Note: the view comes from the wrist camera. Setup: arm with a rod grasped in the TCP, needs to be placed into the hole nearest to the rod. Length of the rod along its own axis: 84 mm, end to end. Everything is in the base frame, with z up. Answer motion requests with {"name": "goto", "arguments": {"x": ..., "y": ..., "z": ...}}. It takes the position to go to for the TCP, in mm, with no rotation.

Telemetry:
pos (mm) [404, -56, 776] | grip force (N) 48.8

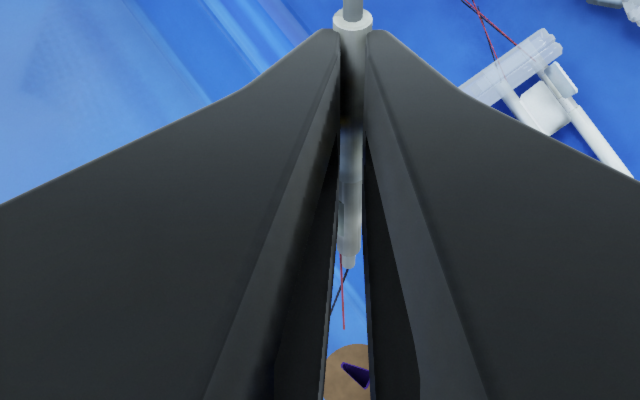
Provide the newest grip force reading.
48.8 N

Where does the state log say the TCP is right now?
[404, -56, 776]
